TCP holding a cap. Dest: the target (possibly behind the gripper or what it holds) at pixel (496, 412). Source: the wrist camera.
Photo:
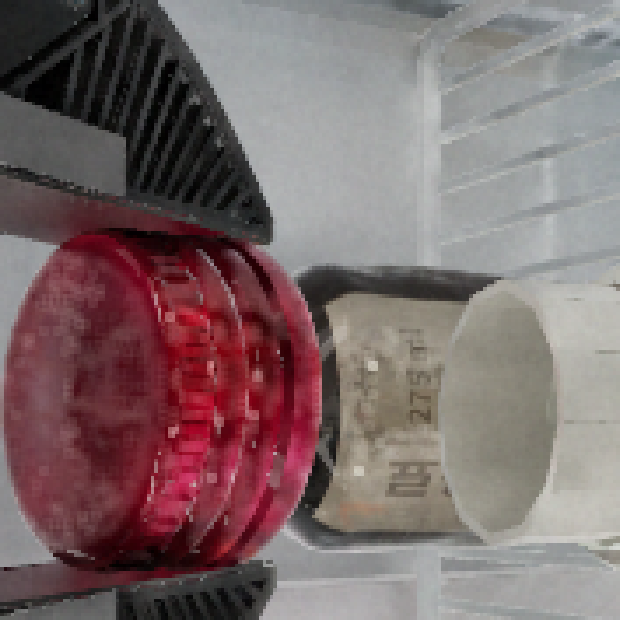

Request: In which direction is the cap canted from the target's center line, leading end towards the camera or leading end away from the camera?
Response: Away

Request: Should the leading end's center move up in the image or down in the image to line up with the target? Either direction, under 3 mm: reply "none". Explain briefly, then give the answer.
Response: Leading end at x=231, y=402, target at x=496, y=412
Gap along the axis ≈ 29.5 mm
Pushed straight on, it lands at x=460, y=407
Its miss has a component of 4.5 px up in the image
Scale that way ≈ 7.89 px/mm
Offset = 4.5 / 7.89 = 0.6 mm
Answer: none

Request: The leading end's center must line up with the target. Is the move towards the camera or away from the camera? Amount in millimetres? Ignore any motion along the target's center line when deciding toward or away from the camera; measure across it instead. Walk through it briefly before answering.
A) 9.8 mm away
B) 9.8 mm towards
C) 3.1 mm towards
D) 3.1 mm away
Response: Leading end at x=231, y=402, target at x=496, y=412
Gap along the axis ≈ 29.5 mm
Pushed straight on, it lands at x=460, y=407
Its miss has a component of 35.9 px away from the camera
Scale that way ≈ 3.66 px/mm
Offset = 35.9 / 3.66 = 9.8 mm
Answer: B

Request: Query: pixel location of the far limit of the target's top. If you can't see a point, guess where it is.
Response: x=437, y=410

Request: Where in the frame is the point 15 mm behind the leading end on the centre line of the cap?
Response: x=110, y=399

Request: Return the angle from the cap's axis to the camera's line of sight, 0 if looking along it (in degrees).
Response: 57°

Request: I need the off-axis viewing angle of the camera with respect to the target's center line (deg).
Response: 62°

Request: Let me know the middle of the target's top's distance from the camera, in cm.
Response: 19.4 cm

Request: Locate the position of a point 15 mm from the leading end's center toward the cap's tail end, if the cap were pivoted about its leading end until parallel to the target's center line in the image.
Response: x=96, y=400
